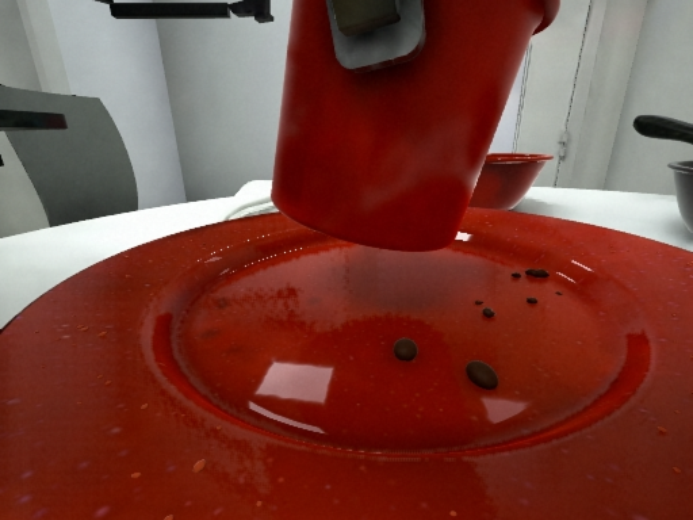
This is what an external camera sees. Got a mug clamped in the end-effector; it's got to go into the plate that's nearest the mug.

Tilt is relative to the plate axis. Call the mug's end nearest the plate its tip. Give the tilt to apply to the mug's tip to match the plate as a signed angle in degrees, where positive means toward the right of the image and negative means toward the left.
+13°

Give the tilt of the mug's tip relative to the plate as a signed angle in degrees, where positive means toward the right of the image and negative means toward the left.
-13°

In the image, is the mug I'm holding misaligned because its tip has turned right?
No

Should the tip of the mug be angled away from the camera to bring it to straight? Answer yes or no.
no

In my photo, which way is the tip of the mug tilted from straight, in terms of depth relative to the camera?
Away from the camera

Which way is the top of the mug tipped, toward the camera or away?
toward

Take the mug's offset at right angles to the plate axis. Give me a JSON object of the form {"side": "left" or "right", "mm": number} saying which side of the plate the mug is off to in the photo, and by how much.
{"side": "left", "mm": 1}

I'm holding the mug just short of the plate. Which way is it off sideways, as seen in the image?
Left.
